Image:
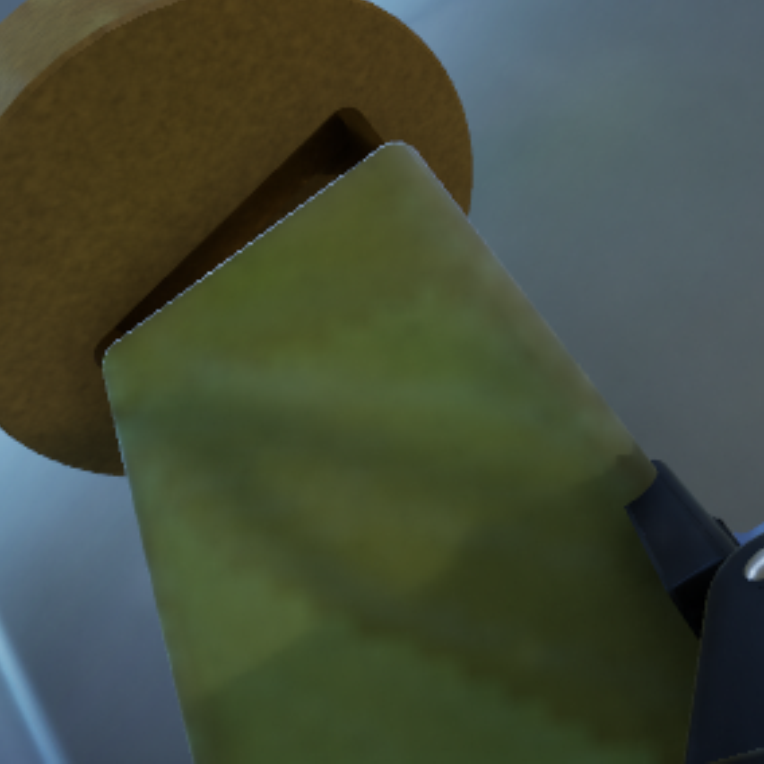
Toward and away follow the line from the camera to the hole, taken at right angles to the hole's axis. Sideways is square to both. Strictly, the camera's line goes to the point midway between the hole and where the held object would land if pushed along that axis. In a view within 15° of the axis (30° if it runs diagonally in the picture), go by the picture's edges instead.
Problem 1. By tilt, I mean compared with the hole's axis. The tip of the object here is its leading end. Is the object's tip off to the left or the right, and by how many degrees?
The right, 11°

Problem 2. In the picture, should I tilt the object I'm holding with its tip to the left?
Yes

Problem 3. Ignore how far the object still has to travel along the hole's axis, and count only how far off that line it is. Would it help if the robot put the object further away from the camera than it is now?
Yes

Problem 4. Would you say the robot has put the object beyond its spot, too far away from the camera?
No

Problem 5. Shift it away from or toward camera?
Away

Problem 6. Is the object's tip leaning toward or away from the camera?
It's leaning toward the camera.

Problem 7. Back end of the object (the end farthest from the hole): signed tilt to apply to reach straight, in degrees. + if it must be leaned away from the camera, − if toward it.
-10°

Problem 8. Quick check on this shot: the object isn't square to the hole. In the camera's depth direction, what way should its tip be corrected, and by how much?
Away from the camera, 10°
